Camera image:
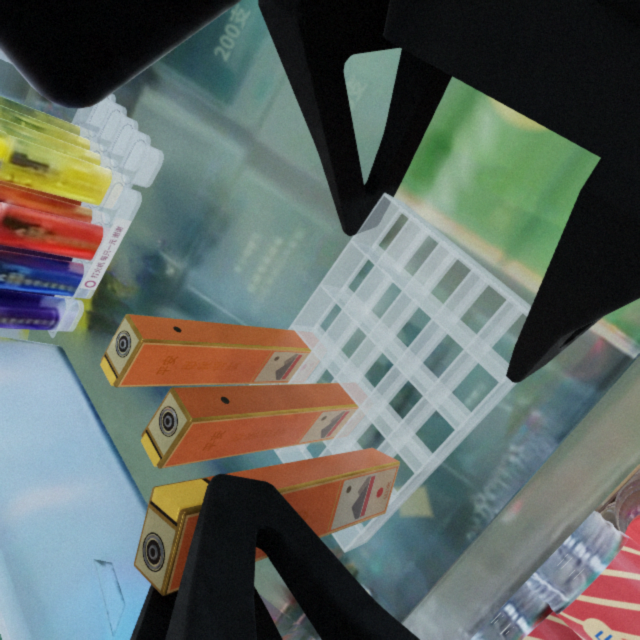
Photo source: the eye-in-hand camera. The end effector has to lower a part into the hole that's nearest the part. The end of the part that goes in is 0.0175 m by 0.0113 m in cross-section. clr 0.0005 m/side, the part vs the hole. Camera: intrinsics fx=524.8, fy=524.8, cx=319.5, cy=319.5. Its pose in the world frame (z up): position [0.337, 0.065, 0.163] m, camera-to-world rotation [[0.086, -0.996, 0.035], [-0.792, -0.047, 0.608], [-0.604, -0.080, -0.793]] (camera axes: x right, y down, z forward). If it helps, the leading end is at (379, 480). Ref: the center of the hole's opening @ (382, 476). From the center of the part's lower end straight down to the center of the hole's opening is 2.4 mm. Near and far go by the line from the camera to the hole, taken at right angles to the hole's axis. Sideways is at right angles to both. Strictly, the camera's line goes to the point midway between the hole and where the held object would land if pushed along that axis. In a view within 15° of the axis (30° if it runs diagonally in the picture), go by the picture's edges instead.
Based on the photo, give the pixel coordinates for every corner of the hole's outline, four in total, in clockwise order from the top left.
(386, 441), (414, 473), (378, 512), (353, 479)

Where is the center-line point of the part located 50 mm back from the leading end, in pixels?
(268, 510)

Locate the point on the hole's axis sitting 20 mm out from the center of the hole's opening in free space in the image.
(347, 487)

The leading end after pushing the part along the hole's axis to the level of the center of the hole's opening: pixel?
(382, 478)

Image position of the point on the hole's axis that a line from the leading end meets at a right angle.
(378, 477)

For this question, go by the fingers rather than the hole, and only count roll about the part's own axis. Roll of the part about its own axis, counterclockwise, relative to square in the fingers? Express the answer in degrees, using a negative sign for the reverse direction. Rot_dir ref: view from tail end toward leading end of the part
24

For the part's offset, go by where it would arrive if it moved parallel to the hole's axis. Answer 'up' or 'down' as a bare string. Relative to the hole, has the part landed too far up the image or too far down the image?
down

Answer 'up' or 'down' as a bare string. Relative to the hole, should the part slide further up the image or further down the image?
up

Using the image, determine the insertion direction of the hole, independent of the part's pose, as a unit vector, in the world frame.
[0.00, 0.00, -1.00]

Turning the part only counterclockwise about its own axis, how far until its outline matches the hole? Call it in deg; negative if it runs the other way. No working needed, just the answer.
-25

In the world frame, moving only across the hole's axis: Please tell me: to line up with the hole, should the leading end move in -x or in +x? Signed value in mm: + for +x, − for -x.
1

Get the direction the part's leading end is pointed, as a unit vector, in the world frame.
[-0.01, -0.02, -1.00]

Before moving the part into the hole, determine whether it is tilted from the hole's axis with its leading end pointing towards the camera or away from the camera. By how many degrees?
towards, 1°

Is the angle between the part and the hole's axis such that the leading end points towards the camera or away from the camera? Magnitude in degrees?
towards, 1°

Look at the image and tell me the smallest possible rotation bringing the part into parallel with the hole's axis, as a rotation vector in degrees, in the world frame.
[1, -1, 0]

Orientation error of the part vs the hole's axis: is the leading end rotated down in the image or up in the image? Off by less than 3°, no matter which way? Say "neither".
neither

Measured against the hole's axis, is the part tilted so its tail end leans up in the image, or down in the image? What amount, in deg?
up, 1°
